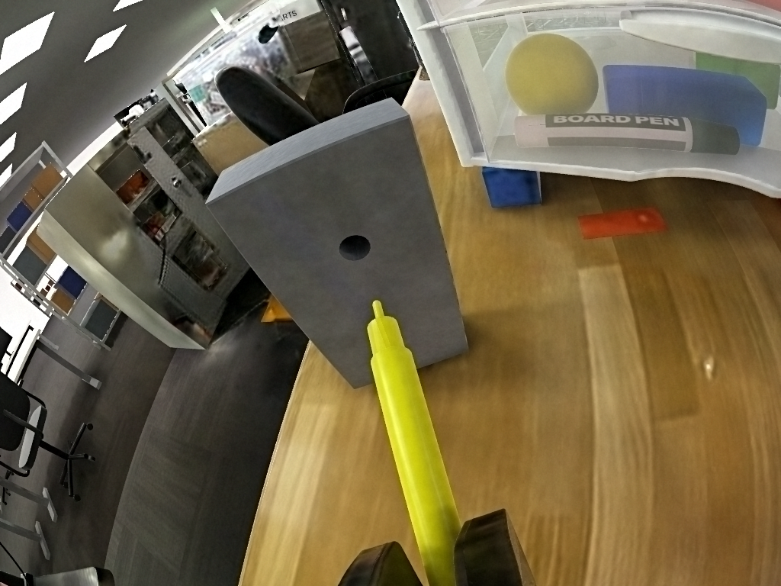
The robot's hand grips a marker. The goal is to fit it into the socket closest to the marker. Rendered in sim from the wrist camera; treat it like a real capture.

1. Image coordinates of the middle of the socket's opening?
(354, 248)
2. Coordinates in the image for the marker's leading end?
(375, 301)
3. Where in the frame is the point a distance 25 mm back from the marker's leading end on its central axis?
(394, 373)
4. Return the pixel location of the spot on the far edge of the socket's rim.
(357, 260)
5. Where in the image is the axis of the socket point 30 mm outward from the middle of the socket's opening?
(367, 314)
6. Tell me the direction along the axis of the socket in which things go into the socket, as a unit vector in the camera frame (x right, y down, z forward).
[-0.19, -0.69, 0.69]
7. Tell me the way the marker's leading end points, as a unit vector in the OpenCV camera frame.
[-0.21, -0.69, 0.69]
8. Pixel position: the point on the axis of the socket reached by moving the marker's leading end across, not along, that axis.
(364, 295)
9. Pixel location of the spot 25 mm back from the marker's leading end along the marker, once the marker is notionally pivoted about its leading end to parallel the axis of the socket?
(392, 373)
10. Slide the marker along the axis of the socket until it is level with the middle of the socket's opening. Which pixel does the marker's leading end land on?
(365, 253)
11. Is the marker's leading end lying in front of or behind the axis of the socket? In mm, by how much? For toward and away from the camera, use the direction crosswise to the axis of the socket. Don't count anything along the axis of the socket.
Behind, 3.3 mm
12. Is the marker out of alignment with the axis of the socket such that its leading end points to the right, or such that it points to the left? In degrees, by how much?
Left, 1.1°
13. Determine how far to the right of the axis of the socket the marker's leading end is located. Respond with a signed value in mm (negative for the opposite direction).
3.0
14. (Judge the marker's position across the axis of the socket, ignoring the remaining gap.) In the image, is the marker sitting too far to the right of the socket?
Yes
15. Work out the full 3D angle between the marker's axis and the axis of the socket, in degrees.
1.2°
